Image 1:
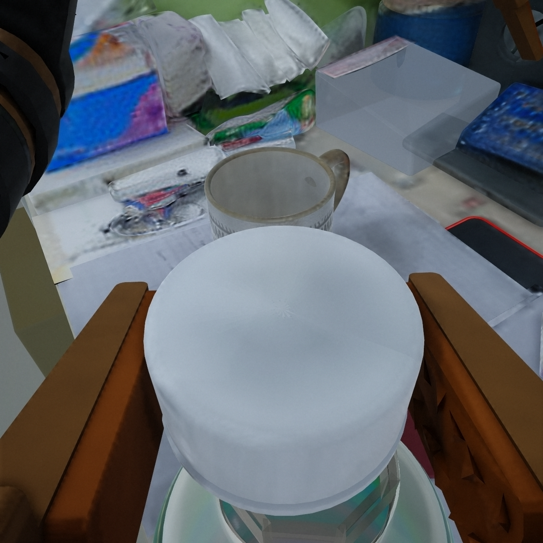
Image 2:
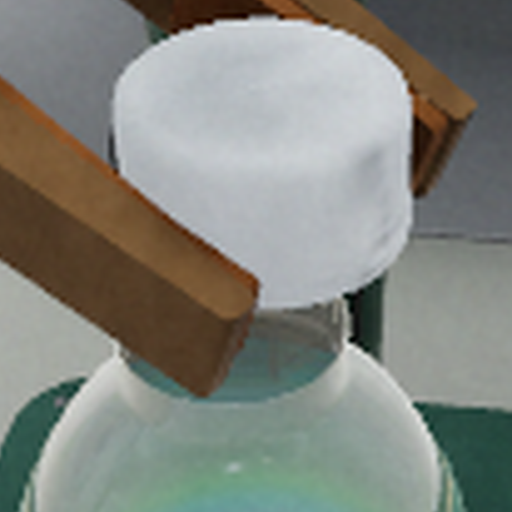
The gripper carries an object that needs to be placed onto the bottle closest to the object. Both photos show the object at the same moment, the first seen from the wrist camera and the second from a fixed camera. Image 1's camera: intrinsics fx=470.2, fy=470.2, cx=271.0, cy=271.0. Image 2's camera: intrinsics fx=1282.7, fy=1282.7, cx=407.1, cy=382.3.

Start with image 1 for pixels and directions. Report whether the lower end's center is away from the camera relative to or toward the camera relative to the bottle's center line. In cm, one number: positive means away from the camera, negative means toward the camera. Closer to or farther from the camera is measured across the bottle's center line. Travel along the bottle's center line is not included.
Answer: 0.32

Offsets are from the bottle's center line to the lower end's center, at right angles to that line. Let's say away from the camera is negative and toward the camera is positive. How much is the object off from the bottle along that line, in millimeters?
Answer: -3.2 mm

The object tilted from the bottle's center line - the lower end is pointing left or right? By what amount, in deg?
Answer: 0 degrees

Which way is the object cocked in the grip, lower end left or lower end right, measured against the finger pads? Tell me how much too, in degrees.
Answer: 0 degrees
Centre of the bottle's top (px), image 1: (305, 437)
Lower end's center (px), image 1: (283, 389)
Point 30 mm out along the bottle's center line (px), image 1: (313, 279)
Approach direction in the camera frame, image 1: [0.03, 0.71, 0.71]
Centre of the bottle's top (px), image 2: (229, 264)
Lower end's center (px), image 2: (268, 218)
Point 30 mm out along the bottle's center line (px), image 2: (214, 15)
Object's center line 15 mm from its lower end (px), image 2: (262, 96)
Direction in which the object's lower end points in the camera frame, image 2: [-0.04, 0.71, 0.70]
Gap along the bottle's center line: 0.63 cm
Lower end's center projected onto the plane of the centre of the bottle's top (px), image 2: (269, 264)
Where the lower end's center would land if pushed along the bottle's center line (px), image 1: (283, 414)
